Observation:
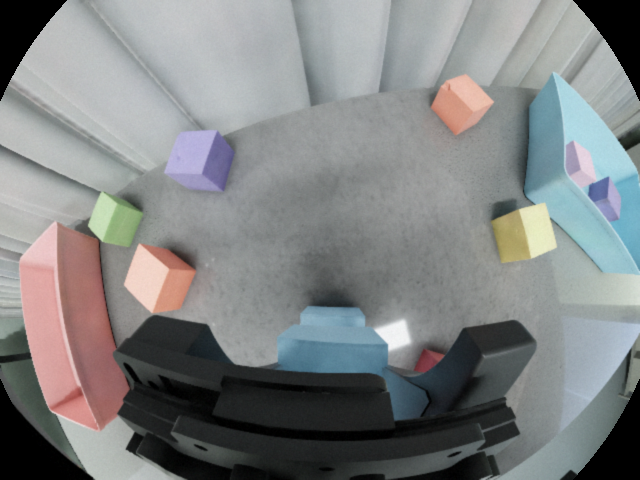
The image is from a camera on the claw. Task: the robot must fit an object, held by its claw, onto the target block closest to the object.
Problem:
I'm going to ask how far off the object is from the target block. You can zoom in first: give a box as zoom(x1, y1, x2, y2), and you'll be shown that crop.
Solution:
zoom(260, 270, 410, 420)
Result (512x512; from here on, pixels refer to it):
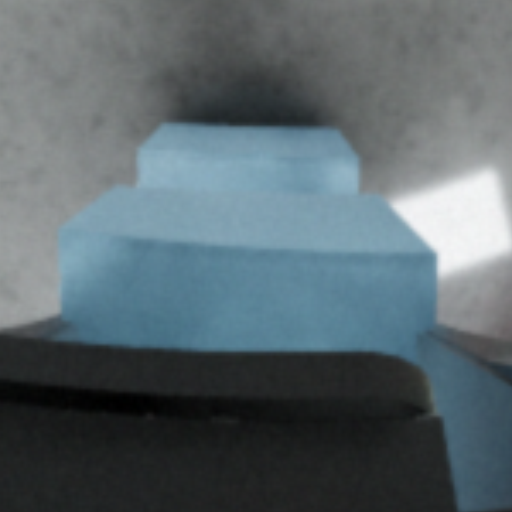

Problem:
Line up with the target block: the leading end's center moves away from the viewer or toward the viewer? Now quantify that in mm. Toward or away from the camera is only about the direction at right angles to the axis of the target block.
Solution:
0.9 mm toward

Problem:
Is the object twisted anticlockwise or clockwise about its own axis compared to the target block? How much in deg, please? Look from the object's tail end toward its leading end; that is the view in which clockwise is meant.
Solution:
0 deg

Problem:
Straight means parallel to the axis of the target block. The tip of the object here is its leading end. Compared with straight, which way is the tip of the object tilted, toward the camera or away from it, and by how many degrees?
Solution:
Away from the camera, 4°

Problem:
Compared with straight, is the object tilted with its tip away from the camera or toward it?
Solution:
It's tilted with its tip away from the camera.
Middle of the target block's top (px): (245, 267)
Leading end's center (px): (243, 313)
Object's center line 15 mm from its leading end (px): (242, 332)
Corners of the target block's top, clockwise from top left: (137, 147), (361, 153), (348, 374), (134, 367)
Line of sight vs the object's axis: 16 deg
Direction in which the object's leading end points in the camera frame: [0.06, 0.22, 0.97]
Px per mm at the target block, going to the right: 3.7

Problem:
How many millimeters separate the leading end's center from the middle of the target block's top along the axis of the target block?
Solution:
Can't tell exactly from this far: about 15 to 38 mm. A closer look would settle it.
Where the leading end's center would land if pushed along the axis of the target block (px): (245, 270)
